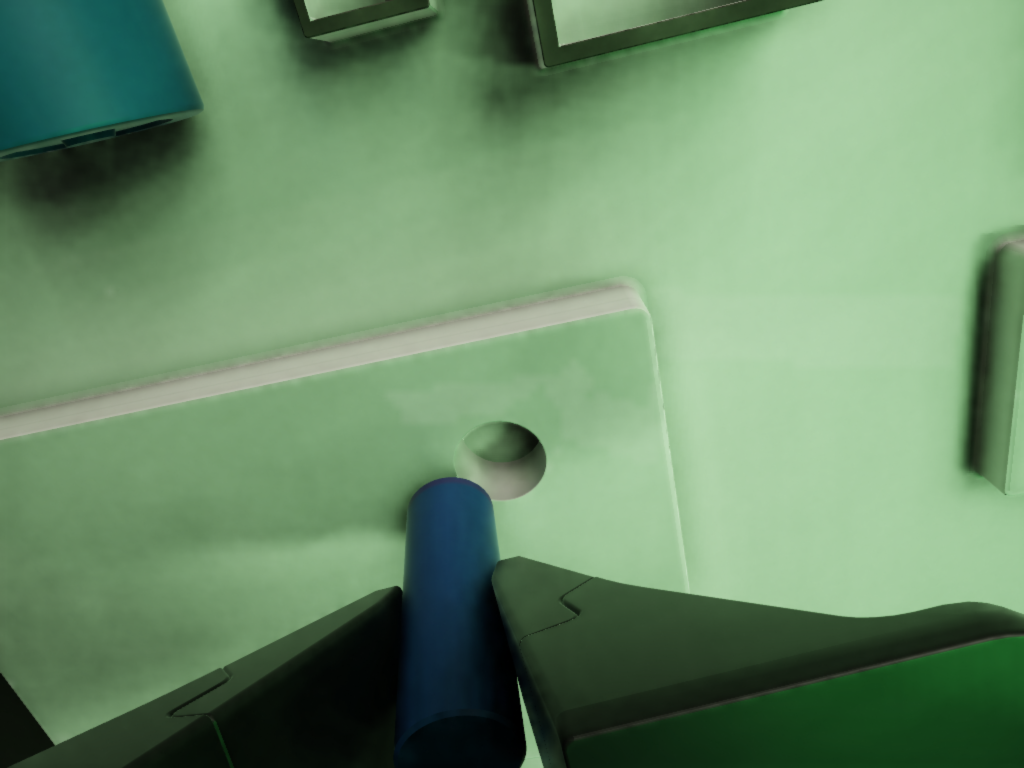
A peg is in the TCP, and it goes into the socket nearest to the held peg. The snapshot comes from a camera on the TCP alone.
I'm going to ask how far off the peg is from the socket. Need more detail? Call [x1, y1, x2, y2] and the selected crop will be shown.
[230, 198, 800, 768]
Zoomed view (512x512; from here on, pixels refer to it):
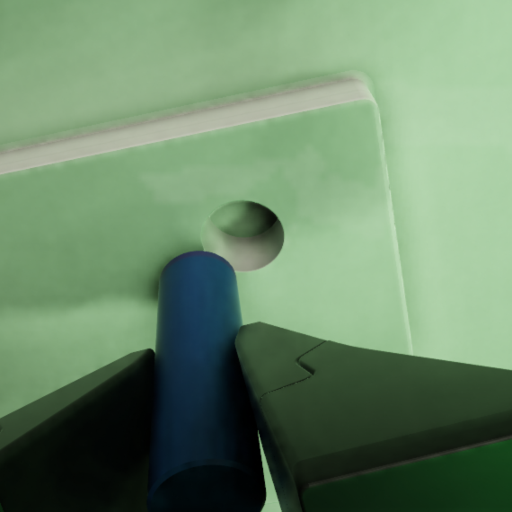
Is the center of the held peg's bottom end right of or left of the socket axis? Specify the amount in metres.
Left, 0.0083 m
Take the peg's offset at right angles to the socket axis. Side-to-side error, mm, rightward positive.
-8.3 mm
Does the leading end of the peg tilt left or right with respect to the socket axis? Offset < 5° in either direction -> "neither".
Left
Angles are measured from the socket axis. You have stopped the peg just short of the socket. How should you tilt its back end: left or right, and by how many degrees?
Left, 6°
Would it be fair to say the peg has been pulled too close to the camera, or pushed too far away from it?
pushed
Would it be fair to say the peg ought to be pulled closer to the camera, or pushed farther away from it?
pulled
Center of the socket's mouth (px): [242, 237]
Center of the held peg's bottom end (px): [198, 282]
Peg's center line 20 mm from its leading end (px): [200, 349]
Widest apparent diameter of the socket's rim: 81 px
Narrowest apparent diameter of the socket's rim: 70 px
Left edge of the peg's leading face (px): [159, 281]
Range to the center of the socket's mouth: 12.3 cm
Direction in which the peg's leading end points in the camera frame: [-0.10, -0.42, 0.90]
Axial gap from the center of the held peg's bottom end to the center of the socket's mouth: 0.0022 m
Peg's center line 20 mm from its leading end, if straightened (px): [188, 348]
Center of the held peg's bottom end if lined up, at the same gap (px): [242, 243]
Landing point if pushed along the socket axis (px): [198, 275]
